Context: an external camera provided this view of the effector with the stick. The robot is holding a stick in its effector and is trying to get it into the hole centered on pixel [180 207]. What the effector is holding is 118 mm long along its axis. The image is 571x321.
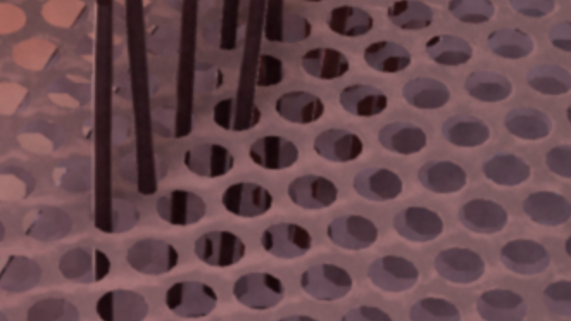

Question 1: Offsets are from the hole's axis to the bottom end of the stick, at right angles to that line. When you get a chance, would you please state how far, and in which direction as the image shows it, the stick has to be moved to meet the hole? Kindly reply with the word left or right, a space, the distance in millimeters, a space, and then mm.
right 5 mm
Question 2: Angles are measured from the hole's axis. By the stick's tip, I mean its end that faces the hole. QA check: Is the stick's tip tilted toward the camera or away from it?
The tip is tilted 5.1° toward the camera.
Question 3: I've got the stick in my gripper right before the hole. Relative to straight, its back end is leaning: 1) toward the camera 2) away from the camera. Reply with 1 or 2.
2
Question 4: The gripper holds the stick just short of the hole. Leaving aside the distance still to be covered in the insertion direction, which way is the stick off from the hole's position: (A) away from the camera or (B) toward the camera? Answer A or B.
A
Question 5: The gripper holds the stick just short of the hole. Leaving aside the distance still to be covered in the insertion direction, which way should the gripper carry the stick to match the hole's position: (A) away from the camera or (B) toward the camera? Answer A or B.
B
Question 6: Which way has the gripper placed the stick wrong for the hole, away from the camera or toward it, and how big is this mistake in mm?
Away from the camera, 4 mm.
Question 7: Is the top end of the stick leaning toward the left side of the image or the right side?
Left side
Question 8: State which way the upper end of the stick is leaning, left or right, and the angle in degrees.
Left, 5.0 degrees
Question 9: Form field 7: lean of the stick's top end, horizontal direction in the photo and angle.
Left, 5.0°
